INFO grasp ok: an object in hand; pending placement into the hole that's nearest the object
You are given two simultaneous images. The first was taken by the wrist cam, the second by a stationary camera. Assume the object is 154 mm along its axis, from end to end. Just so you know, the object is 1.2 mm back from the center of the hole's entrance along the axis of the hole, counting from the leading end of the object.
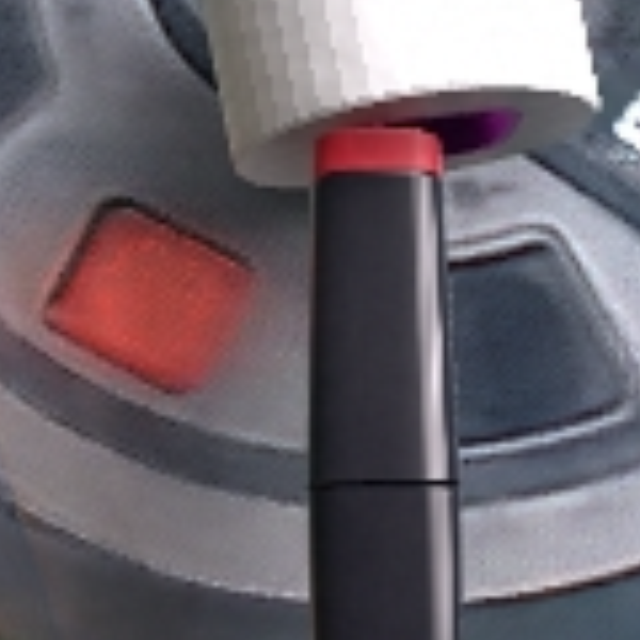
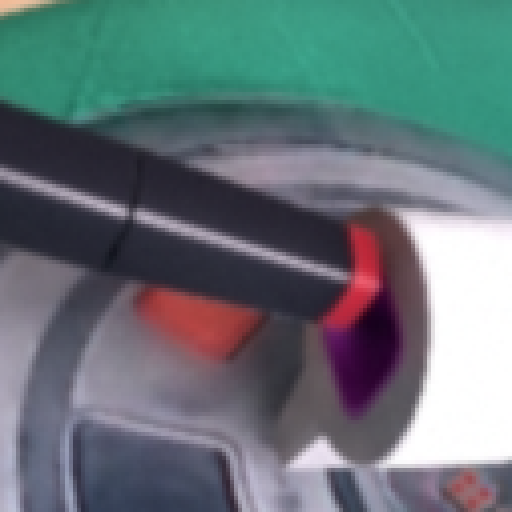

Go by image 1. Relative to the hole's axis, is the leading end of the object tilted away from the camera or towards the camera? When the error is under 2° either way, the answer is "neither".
Away

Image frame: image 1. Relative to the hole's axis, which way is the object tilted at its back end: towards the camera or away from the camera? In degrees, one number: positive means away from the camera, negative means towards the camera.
-7

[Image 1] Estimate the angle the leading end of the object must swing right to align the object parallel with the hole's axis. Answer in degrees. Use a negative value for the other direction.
-9

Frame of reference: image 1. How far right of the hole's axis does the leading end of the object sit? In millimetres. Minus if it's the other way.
-4.4

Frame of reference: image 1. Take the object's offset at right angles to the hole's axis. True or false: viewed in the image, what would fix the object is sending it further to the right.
True

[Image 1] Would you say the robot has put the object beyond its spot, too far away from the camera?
No
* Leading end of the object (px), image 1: (374, 143)
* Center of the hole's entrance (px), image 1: (417, 141)
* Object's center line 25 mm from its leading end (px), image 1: (379, 372)
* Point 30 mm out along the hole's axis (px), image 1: (467, 401)
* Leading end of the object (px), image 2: (361, 281)
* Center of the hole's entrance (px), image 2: (360, 336)
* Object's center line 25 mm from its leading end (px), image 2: (201, 235)
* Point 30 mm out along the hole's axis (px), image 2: (162, 325)
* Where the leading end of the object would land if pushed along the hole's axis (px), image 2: (368, 282)
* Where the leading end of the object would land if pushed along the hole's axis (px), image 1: (372, 133)
